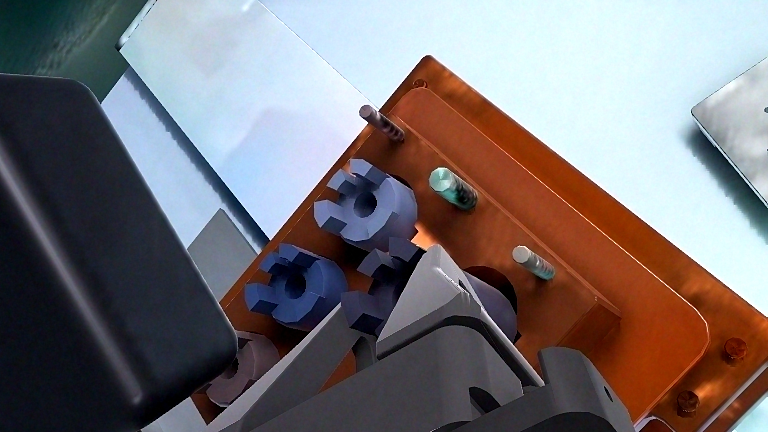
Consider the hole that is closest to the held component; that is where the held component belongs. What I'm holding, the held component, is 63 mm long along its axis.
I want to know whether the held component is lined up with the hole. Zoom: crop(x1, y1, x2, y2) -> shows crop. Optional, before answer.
crop(350, 172, 610, 432)
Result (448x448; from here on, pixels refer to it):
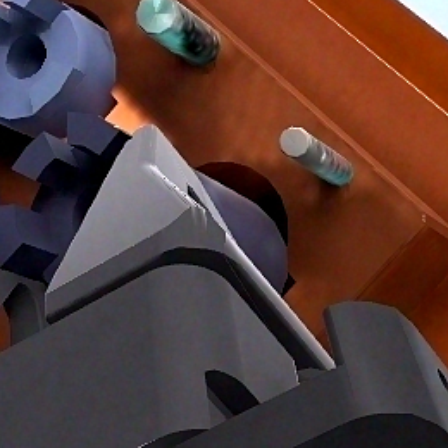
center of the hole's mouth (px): [226, 238]
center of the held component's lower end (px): [220, 269]
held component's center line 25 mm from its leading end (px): [165, 246]
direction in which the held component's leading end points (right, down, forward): [0.50, 0.29, 0.81]
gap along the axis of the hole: 1.7 mm
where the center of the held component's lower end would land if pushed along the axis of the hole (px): [223, 270]

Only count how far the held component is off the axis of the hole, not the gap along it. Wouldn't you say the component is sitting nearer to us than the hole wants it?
Yes

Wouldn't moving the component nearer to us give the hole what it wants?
No

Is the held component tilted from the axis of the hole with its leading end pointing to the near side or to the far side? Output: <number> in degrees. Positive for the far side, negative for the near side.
-1

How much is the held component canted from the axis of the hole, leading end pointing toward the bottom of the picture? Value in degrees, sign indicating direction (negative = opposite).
1
